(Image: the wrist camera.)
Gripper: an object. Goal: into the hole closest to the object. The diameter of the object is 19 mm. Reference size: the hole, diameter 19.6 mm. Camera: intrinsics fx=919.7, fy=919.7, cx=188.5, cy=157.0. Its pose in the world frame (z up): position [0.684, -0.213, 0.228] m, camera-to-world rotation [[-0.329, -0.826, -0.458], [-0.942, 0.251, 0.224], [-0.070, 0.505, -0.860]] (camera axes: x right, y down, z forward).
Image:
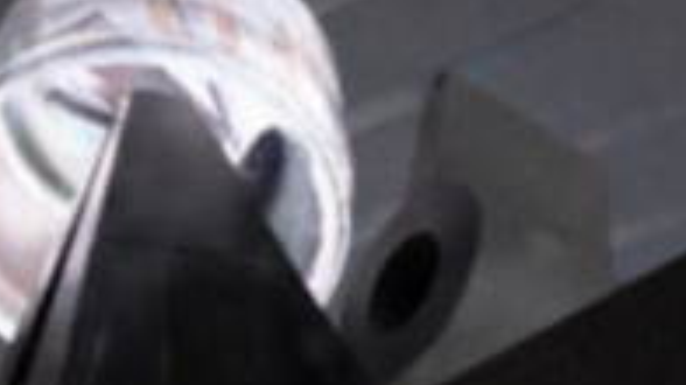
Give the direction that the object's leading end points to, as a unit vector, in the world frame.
[-0.73, -0.67, -0.12]
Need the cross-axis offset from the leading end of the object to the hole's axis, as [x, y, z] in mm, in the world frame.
[-4.6, 5.4, -6.1]
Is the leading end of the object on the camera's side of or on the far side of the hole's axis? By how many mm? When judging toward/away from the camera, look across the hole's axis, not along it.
Camera's side, 9 mm
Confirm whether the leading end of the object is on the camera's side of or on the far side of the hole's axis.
Camera's side
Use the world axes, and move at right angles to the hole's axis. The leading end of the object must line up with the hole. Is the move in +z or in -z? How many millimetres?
-z, 6 mm
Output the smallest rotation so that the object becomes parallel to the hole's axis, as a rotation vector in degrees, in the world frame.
[-4, 5, -3]
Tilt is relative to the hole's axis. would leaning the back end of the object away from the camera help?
yes
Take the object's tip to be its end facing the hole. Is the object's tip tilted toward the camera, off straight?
No.
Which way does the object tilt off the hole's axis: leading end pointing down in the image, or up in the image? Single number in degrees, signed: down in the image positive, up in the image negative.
-6
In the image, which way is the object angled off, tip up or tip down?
Tip up
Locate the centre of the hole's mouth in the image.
(402, 282)
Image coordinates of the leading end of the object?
(280, 191)
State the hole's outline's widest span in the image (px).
113 px
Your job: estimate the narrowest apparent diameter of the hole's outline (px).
53 px
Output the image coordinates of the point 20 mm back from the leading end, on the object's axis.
(167, 143)
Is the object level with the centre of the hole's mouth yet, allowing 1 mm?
No
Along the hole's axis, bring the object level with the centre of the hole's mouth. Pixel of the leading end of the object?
(433, 276)
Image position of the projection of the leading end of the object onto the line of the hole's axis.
(256, 201)
